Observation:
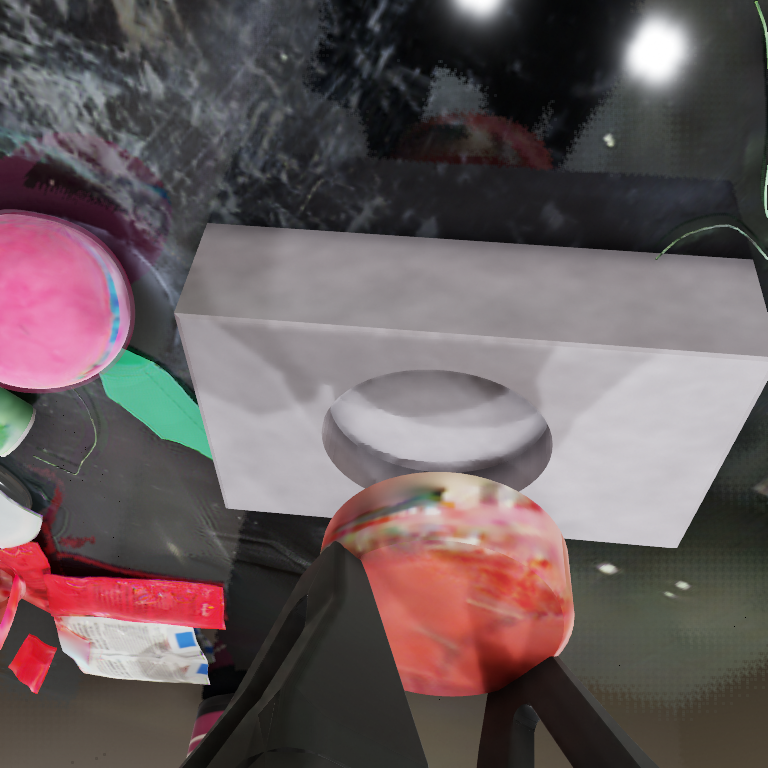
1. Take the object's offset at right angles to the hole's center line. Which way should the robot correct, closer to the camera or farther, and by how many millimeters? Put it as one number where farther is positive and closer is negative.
-0.7 mm
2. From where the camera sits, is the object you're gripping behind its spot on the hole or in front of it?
Behind
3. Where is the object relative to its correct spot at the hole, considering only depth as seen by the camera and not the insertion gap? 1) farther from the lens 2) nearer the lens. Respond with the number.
1
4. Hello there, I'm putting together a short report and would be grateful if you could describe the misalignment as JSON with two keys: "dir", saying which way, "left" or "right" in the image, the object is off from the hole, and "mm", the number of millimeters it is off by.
{"dir": "right", "mm": 3.6}
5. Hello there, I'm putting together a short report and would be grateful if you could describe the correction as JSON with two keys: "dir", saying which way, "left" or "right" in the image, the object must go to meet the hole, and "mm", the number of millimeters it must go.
{"dir": "left", "mm": 3.6}
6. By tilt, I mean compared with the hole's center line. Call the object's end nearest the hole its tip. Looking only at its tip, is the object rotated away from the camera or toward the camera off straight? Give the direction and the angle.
Away from the camera, 13°
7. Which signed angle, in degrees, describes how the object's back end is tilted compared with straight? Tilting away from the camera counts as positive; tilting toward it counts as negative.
-13°
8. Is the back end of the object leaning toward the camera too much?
Yes
